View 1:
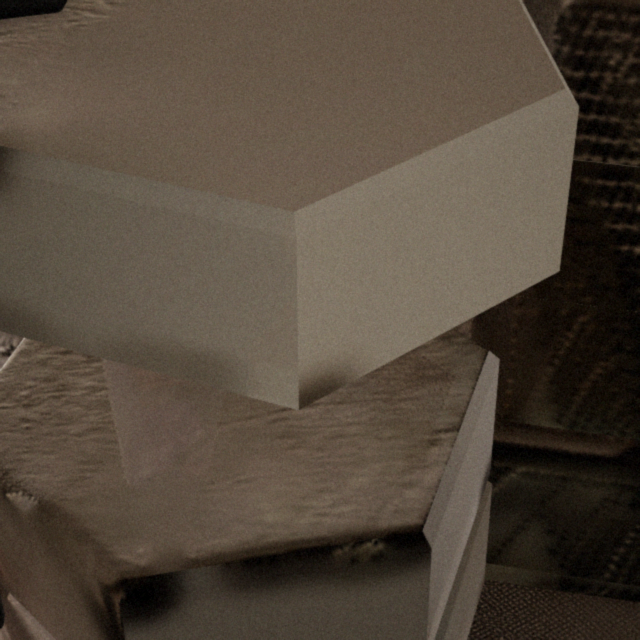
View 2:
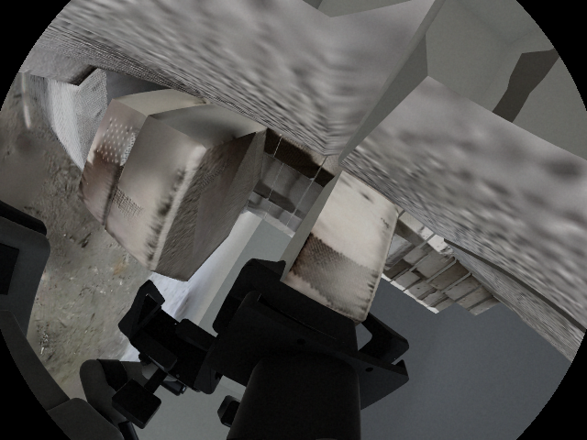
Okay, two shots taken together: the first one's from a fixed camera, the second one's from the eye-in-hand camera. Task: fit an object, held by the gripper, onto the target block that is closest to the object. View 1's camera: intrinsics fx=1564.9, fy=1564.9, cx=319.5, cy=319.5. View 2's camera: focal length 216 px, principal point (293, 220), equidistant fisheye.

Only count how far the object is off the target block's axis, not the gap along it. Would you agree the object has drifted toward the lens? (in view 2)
No
